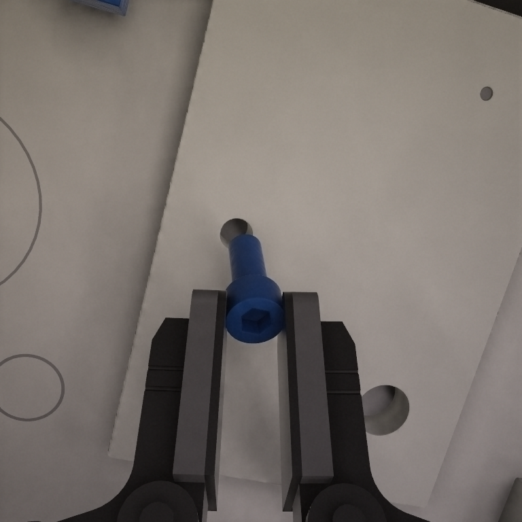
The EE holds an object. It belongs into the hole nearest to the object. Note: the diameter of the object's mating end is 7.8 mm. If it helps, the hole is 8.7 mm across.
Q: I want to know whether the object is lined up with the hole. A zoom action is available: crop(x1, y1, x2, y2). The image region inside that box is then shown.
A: crop(140, 170, 320, 350)
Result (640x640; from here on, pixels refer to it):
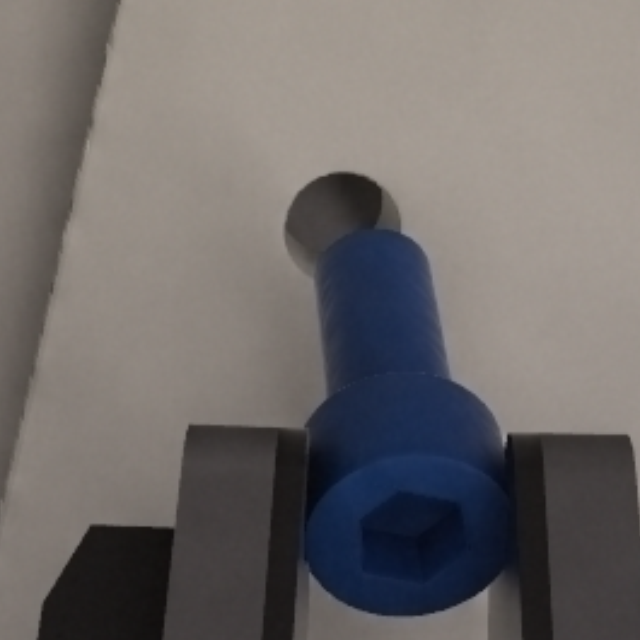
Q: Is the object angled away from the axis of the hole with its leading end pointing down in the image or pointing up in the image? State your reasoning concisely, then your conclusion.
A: Leading end at (372, 273)
20 mm back along its center line: (400, 463)
If it were straight, that would be at (406, 350)
The difference has a component of 120.3 px down in the image
At about 16.52 px/mm, that's 120.3 / 16.52 = 7.3 mm
Its rear end leans asin(7.3 / 20) = 21° that way, so its leading end points up in the image
So: up
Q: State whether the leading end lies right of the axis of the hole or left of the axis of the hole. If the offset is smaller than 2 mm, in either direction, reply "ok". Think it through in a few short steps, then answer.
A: Leading end at (372, 273), hole at (342, 230)
Gap along the axis ≈ 22.8 mm
Pushed straight in, it lands at (342, 208)
Its miss has a component of 0.5 px right
Scale that way ≈ 12.92 px/mm
Offset = 0.5 / 12.92 = 0.0 mm
So: ok
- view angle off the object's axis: 34°
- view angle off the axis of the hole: 13°
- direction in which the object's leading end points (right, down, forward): [-0.10, -0.58, 0.81]
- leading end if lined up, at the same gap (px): (371, 298)
